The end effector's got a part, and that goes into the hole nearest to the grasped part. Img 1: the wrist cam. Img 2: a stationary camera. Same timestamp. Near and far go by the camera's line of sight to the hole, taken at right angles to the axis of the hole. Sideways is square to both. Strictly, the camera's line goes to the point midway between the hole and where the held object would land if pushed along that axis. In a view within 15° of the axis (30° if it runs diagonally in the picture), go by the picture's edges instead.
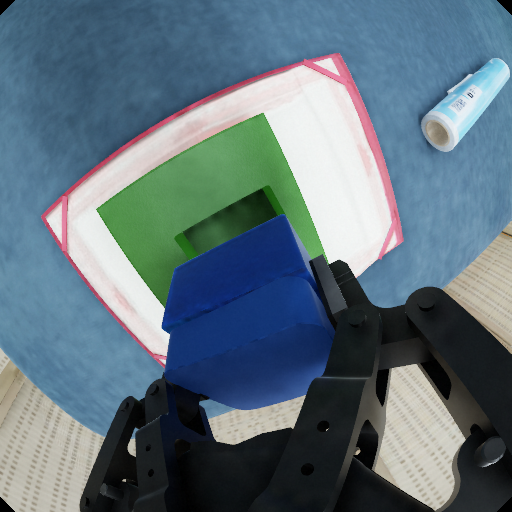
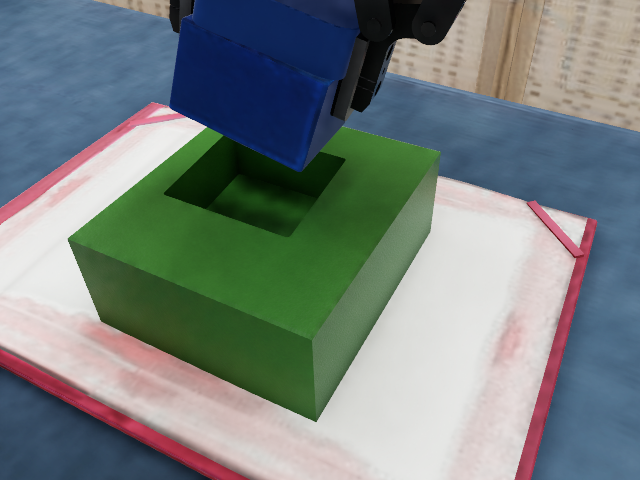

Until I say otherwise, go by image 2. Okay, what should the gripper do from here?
Tilt the part's back end 17.8 degrees left and 2.2 degrees towards the camera, pivoting on its leading end. Roll it 3.5 degrees clockwise, as seen from its back end. Move the part 5.0 mm left and 2.2 mm towards the camera. Then guide it straight in.
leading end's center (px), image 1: [255, 278]
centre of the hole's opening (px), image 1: [246, 250]
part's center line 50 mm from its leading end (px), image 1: [266, 362]
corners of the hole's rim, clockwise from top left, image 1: [173, 236], [274, 181], [309, 262], [223, 310]
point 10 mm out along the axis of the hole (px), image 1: [249, 256]
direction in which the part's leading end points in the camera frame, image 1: [-0.09, -0.61, 0.79]
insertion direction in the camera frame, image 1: [-0.21, -0.35, 0.91]
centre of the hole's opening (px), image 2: [257, 176]
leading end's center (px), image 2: [262, 117]
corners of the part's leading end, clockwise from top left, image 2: [160, 105], [232, 71], [351, 127], [298, 173]
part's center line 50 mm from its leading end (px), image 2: [290, 3]
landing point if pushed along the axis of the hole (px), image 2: [267, 172]
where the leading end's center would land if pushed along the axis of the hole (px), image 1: [246, 258]
